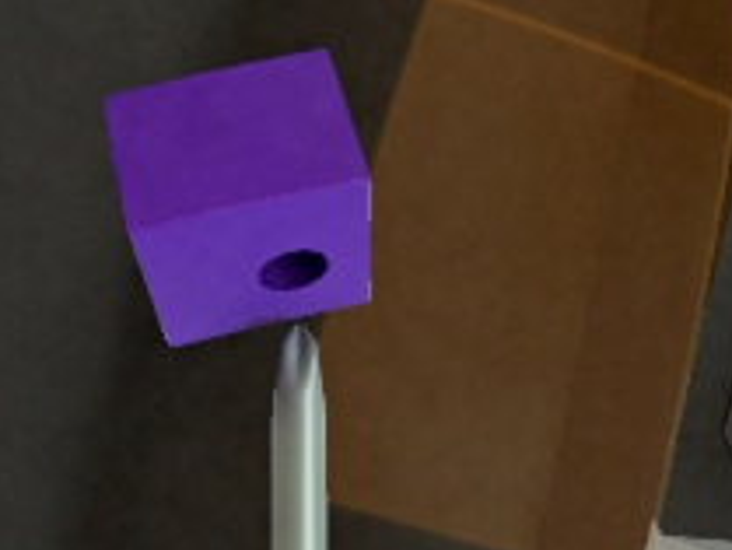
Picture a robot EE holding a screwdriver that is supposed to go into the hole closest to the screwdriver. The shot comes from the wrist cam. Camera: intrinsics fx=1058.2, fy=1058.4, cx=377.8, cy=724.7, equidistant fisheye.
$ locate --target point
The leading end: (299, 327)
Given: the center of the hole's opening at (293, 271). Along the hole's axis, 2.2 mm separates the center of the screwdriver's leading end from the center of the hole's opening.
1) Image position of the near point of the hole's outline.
(288, 252)

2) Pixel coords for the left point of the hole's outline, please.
(258, 280)

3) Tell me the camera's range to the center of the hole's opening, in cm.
11.8 cm

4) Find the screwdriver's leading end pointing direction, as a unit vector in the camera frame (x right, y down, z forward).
[-0.03, -0.99, 0.15]

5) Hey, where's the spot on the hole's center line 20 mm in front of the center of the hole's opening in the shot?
(335, 430)

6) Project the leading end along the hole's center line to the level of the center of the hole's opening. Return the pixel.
(294, 311)

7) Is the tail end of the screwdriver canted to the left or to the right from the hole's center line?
left

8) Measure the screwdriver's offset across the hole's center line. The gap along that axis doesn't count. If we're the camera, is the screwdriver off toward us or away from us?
away from us

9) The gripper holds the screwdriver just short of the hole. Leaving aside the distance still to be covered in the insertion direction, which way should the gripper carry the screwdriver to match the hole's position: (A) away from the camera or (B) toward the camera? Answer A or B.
B
